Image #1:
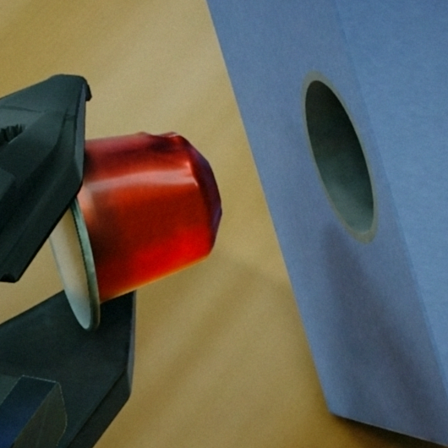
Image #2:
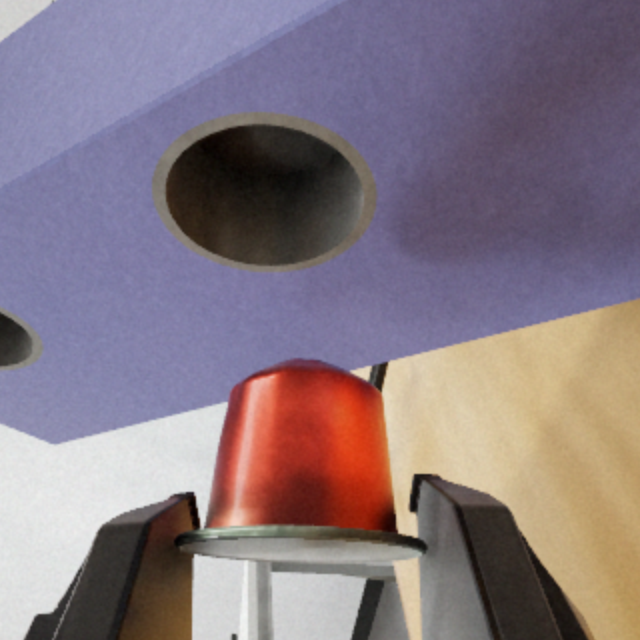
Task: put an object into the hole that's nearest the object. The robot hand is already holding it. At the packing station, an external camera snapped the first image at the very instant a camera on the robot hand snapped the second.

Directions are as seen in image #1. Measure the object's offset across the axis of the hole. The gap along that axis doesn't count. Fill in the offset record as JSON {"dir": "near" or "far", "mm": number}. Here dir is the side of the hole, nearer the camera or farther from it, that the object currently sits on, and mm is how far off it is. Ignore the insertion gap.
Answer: {"dir": "far", "mm": 12.3}

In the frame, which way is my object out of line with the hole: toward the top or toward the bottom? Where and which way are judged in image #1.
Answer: top

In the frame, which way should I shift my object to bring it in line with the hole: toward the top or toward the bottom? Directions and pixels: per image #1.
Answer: bottom

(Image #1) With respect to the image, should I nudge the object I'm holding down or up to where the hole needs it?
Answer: down

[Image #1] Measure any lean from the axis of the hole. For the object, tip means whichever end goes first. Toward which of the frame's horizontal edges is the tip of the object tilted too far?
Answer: Toward the bottom edge

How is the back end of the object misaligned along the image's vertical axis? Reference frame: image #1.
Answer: Tilted up

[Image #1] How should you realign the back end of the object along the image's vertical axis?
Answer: Tilt it down

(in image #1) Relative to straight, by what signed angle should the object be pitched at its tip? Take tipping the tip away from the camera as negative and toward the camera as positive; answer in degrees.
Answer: -5°

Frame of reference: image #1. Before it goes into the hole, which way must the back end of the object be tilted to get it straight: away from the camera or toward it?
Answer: The back end must be tilted 5° toward the camera.
